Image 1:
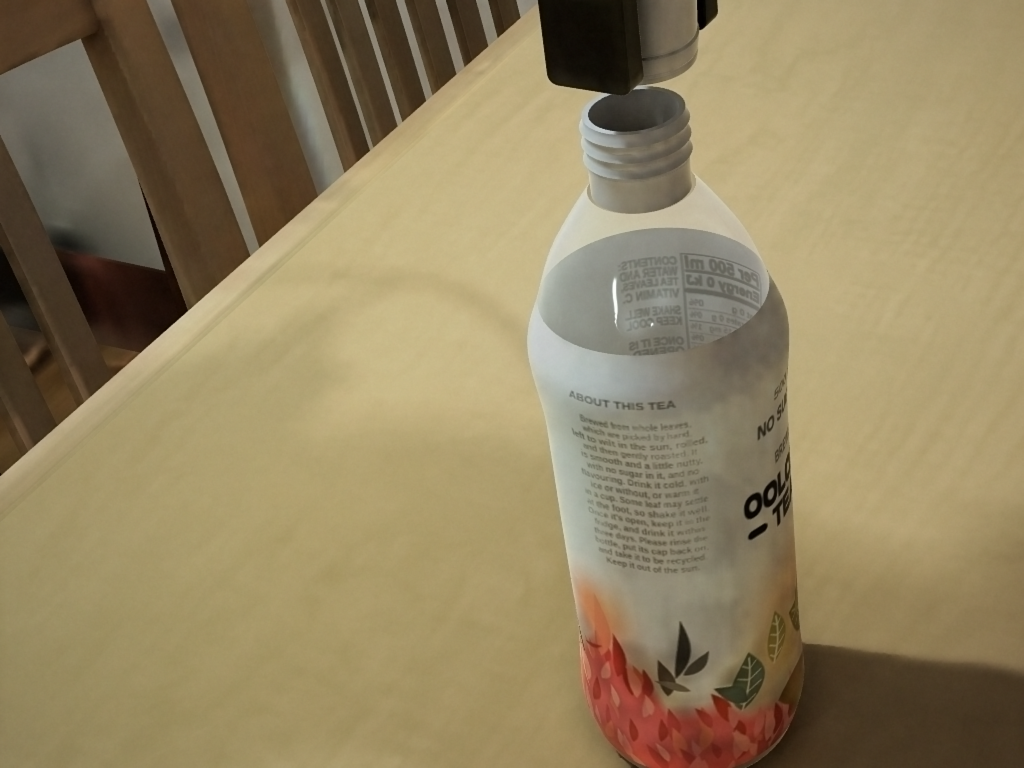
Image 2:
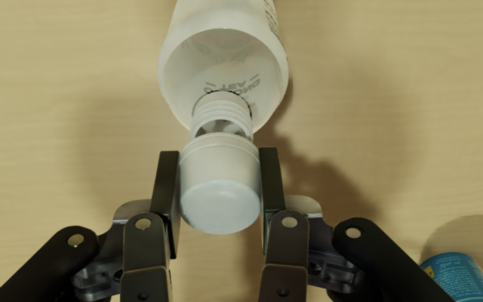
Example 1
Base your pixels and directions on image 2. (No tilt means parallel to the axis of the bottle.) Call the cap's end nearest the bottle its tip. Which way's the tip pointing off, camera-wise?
Toward the camera.
